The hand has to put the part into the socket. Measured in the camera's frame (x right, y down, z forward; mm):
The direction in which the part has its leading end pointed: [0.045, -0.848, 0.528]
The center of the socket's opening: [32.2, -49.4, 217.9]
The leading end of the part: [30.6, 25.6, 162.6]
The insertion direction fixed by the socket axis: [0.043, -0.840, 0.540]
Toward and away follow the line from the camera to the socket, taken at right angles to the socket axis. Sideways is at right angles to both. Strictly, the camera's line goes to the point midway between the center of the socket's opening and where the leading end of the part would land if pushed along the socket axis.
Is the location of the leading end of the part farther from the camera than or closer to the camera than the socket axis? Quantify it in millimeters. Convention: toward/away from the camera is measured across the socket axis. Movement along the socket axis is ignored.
Closer, 5.4 mm
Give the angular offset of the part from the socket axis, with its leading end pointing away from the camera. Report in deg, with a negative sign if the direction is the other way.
-1
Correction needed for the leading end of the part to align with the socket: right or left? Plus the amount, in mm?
Left, 3.4 mm
